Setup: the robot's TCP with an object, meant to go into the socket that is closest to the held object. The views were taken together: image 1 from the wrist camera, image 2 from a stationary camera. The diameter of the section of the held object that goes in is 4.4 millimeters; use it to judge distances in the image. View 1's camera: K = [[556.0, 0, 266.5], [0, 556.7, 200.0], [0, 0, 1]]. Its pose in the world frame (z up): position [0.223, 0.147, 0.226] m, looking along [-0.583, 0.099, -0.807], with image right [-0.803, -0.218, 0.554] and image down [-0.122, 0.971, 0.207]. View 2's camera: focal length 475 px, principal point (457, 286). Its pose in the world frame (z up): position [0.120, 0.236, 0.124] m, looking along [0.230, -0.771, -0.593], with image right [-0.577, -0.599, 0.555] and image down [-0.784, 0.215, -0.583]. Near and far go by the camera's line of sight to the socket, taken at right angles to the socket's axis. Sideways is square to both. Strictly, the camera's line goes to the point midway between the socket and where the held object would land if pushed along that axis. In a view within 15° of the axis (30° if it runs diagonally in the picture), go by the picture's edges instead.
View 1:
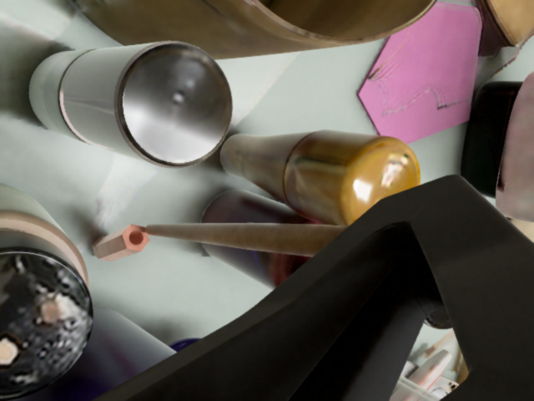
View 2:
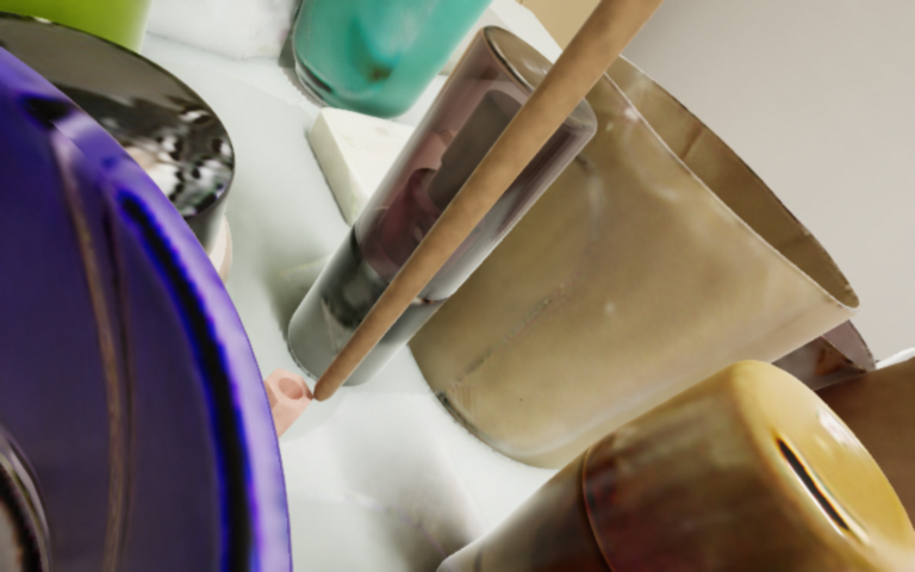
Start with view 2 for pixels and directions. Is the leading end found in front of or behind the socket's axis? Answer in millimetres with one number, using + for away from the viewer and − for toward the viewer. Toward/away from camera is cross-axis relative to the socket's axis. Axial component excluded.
+1.5

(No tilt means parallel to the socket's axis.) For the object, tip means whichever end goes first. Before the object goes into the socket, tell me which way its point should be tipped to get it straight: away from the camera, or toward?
Toward

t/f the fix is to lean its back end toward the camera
false

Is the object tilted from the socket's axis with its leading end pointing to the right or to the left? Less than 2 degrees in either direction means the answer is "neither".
Right

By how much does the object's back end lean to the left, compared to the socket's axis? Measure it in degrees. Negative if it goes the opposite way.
+3
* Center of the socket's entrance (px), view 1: (136, 237)
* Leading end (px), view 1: (149, 229)
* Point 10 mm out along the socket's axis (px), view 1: (144, 234)
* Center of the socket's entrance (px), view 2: (290, 388)
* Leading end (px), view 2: (319, 396)
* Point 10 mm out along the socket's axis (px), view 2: (322, 352)
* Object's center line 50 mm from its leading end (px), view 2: (481, 191)
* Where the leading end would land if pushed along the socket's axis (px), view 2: (314, 401)
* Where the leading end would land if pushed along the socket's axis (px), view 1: (147, 229)

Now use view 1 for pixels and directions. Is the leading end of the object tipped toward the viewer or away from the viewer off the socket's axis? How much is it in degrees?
Away, 4 degrees

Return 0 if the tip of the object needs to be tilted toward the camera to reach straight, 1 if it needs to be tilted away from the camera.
0
